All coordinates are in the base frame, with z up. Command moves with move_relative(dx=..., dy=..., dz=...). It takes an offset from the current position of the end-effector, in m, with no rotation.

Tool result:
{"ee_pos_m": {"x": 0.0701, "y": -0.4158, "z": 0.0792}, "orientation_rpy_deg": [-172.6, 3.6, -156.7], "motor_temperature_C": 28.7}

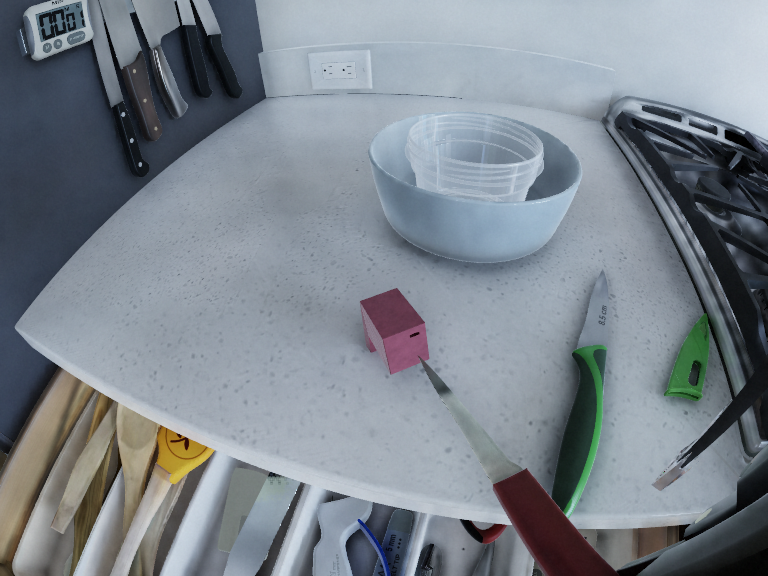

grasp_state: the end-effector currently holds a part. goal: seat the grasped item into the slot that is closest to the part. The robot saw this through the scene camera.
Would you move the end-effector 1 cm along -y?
move_relative(dx=0.0000, dy=-0.0100, dz=0.0000)
